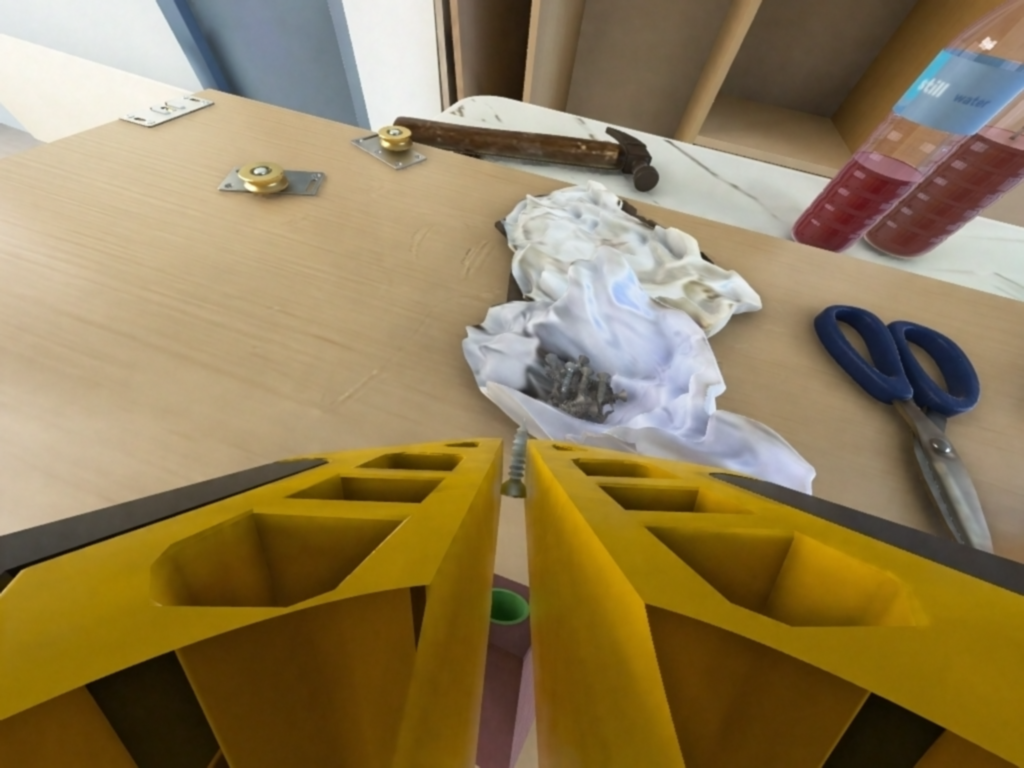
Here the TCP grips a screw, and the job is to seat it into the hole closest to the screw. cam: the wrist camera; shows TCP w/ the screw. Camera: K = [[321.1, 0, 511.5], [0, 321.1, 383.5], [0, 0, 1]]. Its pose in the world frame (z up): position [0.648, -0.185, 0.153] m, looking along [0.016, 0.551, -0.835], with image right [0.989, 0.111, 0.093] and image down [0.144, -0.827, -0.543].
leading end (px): (512,495)
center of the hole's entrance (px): (500,604)
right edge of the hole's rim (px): (525,609)
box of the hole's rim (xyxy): [476, 590, 525, 621]
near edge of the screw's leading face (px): (512,500)
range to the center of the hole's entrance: 8.6 cm
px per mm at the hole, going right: 4.5
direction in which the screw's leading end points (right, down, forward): [-0.15, 0.99, -0.08]
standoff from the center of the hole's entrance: 25 mm
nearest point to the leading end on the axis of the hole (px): (517,490)
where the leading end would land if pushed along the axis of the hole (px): (495,618)
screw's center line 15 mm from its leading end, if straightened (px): (523,425)
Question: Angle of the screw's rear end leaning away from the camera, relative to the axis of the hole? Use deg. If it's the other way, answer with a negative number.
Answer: 0
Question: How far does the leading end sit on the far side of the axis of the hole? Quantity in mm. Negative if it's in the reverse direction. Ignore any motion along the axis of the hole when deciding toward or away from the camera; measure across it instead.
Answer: -5
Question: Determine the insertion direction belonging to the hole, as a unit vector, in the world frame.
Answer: [0.00, -0.88, -0.48]
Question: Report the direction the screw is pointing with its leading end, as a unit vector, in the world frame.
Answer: [-0.01, -0.87, -0.49]
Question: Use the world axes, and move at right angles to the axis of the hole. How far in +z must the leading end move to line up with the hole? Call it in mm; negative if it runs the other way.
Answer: -4
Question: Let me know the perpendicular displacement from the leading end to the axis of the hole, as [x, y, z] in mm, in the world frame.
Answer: [1.1, 2.3, -4.3]
